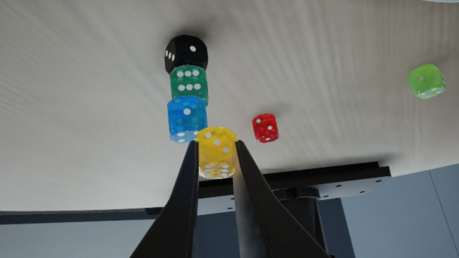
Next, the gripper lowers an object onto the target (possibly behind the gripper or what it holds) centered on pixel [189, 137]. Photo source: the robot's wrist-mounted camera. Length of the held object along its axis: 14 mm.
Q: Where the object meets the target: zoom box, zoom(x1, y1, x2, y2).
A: zoom(130, 70, 260, 200)
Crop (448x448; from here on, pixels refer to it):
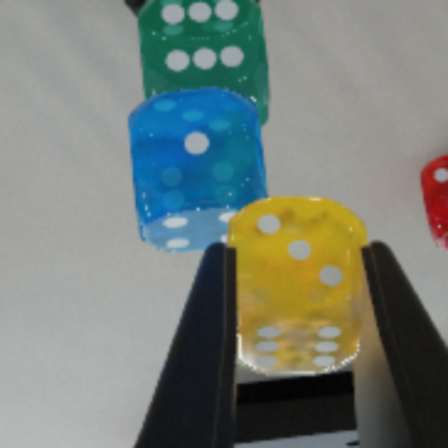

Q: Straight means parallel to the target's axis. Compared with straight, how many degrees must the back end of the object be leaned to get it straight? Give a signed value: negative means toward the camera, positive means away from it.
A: +11°

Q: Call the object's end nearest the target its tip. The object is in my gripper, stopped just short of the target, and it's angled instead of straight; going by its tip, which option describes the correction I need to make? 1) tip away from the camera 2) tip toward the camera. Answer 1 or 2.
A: 2

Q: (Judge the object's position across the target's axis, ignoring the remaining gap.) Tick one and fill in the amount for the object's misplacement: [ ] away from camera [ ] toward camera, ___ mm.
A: Toward camera, 3.1 mm

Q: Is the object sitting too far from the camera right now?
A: No

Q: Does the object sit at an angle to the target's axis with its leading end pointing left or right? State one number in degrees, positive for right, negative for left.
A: 5

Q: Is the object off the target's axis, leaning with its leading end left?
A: No

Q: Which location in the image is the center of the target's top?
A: [204, 230]

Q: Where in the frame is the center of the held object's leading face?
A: [293, 228]

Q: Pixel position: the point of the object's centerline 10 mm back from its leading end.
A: [296, 311]

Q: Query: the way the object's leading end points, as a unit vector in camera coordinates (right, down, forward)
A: [-0.05, -0.83, 0.56]

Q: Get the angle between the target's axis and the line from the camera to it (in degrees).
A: 68 degrees

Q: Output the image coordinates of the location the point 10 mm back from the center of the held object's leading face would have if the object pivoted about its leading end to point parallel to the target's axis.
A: [305, 318]

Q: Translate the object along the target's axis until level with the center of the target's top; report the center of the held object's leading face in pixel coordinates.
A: [290, 208]
